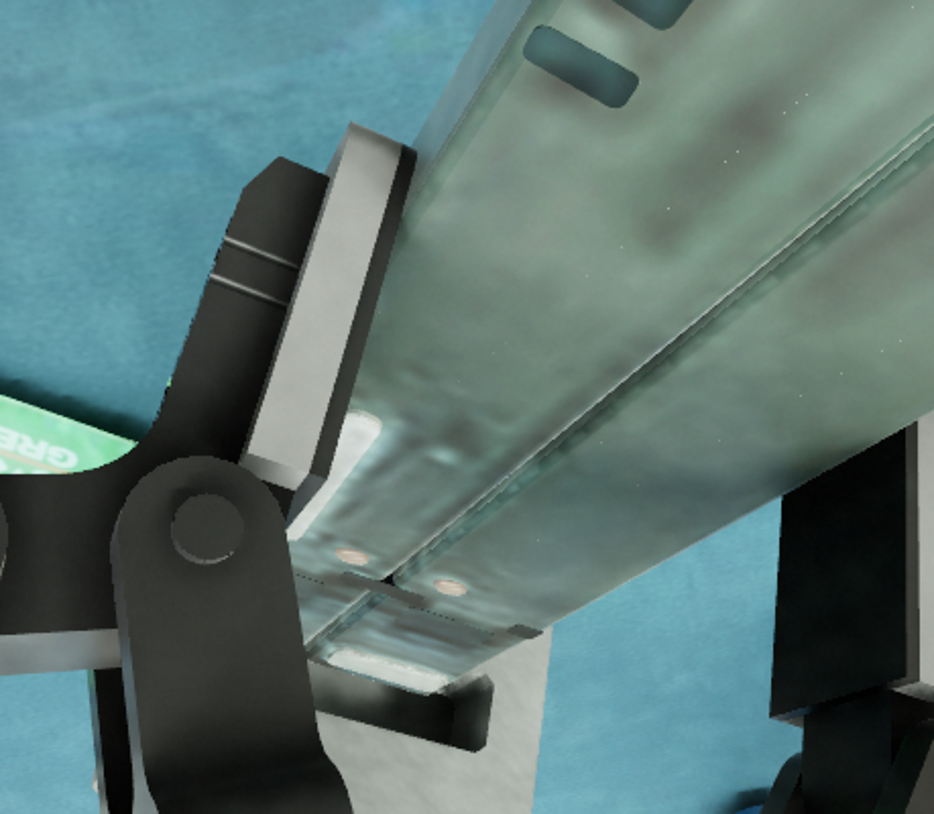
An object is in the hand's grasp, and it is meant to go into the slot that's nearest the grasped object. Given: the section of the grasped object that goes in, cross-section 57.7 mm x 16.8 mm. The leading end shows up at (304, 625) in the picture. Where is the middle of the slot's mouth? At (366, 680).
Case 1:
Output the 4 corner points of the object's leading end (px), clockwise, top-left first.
(178, 548), (439, 630), (425, 698), (154, 619)

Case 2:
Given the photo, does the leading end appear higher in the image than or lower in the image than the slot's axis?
higher

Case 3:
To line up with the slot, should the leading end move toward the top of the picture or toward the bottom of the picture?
down

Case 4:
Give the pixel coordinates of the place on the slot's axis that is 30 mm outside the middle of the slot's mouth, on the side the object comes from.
(423, 640)

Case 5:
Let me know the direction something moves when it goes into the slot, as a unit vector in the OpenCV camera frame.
[-0.48, 0.43, 0.77]

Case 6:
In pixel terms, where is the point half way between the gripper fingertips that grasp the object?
(627, 319)

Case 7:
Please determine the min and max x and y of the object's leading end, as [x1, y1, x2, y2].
[154, 548, 439, 698]

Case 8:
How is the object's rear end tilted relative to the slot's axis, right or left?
left

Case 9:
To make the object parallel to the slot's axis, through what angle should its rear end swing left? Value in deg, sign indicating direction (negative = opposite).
-2

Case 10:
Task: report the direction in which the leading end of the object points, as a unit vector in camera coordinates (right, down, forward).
[-0.44, 0.39, 0.81]

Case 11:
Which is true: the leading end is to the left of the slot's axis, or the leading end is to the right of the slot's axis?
left

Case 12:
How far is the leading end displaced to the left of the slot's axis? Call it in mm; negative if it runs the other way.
16.5

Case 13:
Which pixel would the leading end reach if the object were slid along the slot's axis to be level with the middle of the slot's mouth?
(293, 635)

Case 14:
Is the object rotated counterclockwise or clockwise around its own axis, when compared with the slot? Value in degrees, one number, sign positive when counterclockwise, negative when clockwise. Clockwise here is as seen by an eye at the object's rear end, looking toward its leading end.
-1

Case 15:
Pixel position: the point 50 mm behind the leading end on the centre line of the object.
(386, 552)

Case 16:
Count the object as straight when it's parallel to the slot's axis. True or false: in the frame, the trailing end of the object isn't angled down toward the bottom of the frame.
False

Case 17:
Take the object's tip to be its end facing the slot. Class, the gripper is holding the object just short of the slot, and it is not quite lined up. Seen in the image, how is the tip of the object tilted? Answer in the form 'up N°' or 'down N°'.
up 3°

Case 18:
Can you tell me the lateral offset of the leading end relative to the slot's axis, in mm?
18.0 mm
